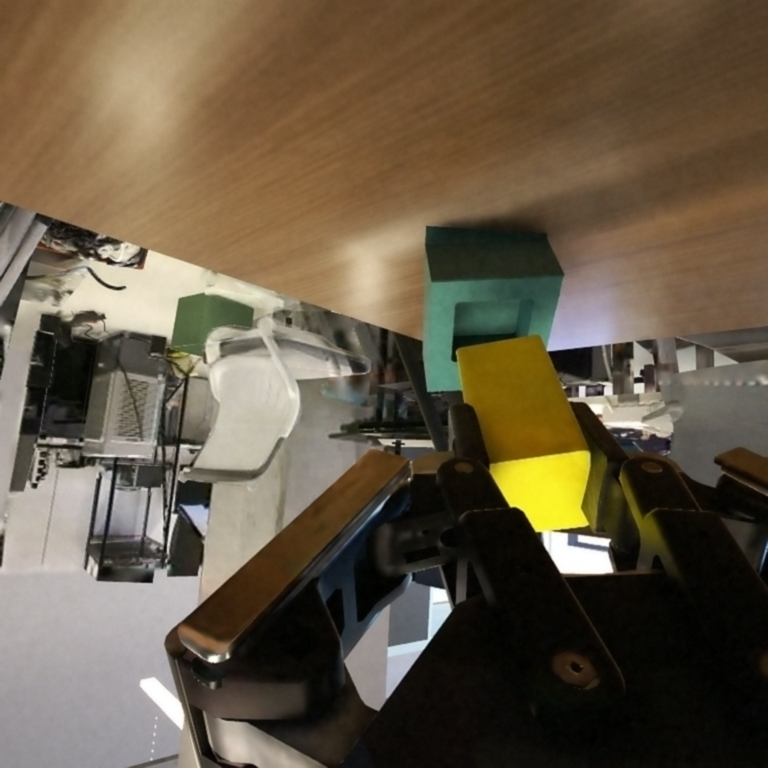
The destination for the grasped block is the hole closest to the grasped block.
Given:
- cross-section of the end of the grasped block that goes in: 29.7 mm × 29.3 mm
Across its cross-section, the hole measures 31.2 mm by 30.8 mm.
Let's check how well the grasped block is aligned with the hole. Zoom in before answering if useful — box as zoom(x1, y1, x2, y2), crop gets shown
zoom(220, 200, 620, 600)
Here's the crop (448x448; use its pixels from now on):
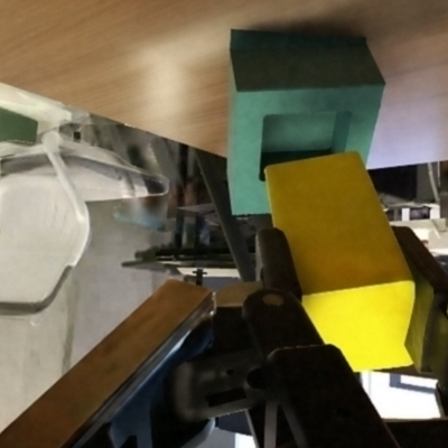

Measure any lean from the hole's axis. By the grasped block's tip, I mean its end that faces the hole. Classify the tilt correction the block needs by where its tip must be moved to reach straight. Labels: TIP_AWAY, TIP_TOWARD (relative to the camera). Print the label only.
TIP_TOWARD

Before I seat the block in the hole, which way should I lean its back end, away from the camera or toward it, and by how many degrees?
Away from the camera, by 9.9 degrees.

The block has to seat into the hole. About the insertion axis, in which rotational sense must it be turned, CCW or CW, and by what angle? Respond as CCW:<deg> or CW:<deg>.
CW:10.2

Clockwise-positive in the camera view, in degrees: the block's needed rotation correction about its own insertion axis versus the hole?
10.2°

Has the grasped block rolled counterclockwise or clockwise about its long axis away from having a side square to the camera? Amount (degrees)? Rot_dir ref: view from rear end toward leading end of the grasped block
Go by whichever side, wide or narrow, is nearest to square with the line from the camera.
clockwise, 7.6 deg

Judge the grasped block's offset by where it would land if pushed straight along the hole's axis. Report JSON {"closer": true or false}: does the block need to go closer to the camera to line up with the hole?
{"closer": false}

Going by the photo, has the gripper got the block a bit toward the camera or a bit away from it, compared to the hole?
A bit toward the camera, 5 mm.

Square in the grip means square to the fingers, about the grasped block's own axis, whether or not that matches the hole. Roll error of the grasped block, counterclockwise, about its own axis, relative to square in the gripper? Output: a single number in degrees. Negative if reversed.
10.5

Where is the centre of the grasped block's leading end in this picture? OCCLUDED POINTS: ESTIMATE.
(315, 196)

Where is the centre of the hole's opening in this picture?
(303, 147)

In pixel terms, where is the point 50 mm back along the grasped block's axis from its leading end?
(346, 306)

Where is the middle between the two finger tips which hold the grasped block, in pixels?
(330, 259)

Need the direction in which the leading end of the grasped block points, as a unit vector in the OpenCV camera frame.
[0.02, -0.57, 0.82]

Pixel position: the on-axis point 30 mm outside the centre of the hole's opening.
(319, 205)

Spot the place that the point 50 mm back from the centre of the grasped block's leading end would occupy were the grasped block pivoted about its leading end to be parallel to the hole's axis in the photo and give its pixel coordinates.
(350, 327)

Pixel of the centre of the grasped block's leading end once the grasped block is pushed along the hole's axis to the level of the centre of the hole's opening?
(299, 138)
